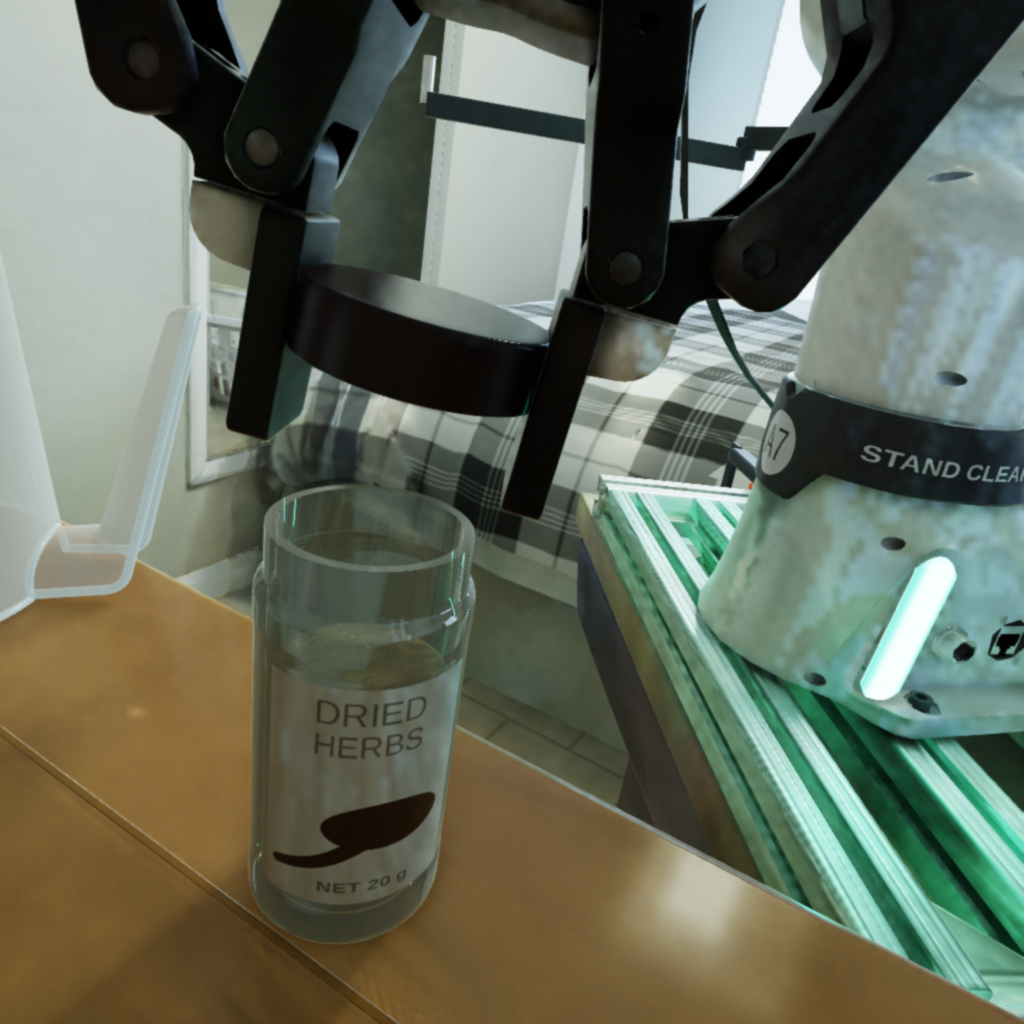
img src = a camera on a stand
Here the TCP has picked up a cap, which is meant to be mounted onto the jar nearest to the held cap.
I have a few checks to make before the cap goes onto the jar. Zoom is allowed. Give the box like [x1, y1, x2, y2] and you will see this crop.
[140, 240, 600, 700]
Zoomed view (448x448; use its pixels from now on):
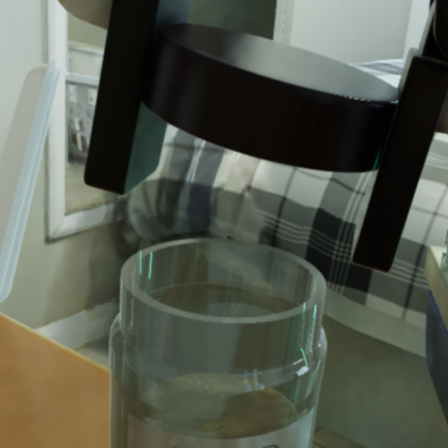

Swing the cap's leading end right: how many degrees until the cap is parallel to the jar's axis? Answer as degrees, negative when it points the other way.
7.9

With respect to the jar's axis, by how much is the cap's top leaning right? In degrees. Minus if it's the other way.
7.9
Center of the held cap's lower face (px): (268, 126)
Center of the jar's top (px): (226, 275)
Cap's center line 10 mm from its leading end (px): (282, 71)
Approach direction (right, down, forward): [-0.15, 0.91, 0.38]
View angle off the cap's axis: 76.7°
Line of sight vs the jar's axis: 65.7°
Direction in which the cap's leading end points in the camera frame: [-0.28, 0.89, 0.37]
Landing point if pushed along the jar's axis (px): (253, 275)
